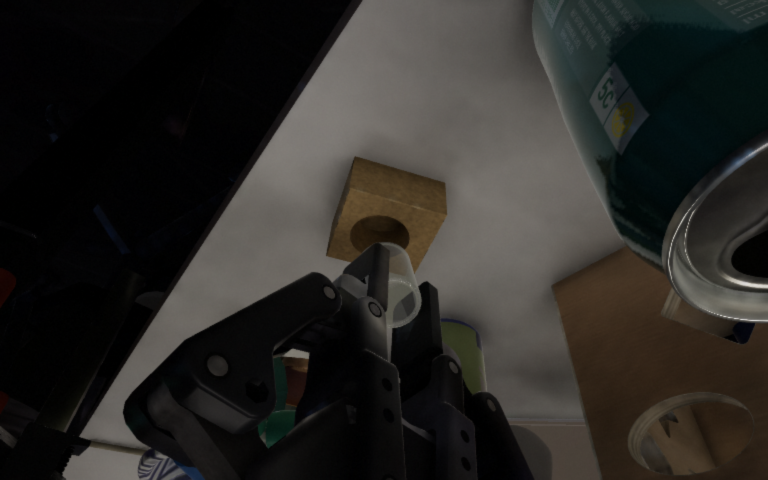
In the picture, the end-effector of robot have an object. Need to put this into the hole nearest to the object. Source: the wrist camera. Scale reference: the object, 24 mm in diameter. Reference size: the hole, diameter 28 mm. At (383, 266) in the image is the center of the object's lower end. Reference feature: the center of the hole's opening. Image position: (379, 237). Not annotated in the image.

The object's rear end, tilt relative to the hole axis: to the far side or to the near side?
near side
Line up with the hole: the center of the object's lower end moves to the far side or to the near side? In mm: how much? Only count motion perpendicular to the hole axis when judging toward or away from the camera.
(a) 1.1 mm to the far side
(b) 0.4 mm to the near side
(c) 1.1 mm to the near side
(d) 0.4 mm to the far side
c
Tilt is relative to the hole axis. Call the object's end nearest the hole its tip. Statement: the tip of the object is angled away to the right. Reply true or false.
false
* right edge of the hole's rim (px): (409, 240)
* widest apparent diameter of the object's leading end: 54 px
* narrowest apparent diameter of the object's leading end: 47 px
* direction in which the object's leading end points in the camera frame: [-0.11, -0.41, 0.91]
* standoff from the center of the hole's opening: 17.0 mm
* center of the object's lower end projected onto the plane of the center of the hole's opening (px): (385, 239)
